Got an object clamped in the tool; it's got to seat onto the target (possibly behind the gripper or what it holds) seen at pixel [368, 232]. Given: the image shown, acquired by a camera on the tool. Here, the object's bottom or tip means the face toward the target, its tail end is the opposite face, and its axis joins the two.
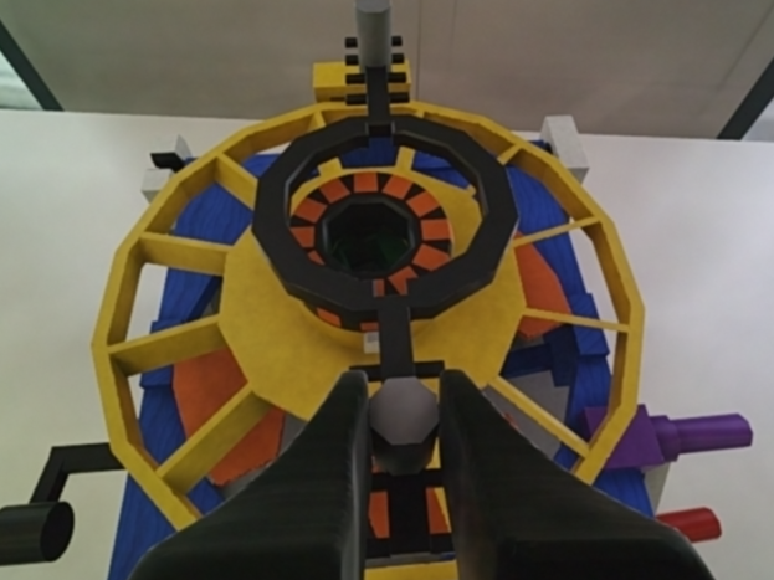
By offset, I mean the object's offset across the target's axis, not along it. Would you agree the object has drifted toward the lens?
Yes
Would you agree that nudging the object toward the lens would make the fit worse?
Yes
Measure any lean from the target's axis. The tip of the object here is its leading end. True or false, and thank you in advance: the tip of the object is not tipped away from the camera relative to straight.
True
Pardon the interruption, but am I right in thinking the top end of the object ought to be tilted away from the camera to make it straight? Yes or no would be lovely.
No
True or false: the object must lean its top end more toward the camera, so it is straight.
True
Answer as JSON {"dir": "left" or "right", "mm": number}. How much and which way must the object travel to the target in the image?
{"dir": "left", "mm": 6.5}
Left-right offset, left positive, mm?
-6.5 mm
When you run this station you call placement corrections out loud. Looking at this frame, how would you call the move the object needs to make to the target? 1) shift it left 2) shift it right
1
